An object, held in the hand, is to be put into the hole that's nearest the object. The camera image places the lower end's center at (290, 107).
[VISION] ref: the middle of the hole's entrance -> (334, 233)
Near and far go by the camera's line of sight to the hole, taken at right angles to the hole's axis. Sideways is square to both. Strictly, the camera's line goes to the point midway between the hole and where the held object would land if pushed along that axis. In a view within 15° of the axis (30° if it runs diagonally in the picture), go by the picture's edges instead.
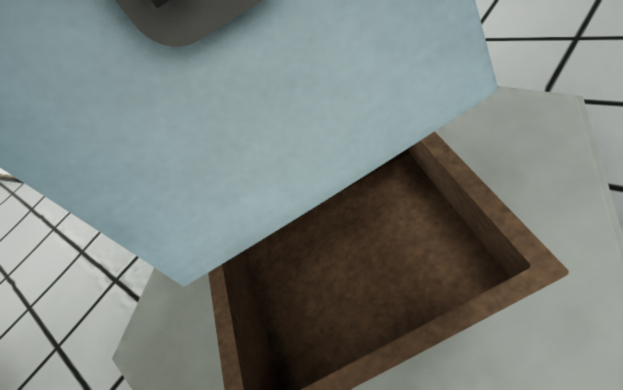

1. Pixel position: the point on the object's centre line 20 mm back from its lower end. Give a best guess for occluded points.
(244, 43)
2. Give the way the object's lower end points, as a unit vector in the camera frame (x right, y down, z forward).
[0.47, 0.57, 0.67]
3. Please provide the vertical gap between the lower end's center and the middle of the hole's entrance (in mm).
36.7 mm
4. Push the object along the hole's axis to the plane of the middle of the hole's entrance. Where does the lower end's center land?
(343, 196)
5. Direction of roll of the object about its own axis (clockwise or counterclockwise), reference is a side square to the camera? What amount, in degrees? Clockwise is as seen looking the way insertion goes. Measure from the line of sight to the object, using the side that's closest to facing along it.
clockwise, 5°
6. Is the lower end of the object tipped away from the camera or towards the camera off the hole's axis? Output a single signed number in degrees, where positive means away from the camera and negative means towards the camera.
0
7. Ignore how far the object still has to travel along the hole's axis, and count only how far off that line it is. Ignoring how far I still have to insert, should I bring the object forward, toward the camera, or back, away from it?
I should bring it forward.
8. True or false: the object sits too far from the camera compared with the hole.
True
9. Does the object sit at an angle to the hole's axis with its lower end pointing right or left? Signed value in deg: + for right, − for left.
4
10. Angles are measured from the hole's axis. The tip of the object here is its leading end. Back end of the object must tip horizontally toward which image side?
Right
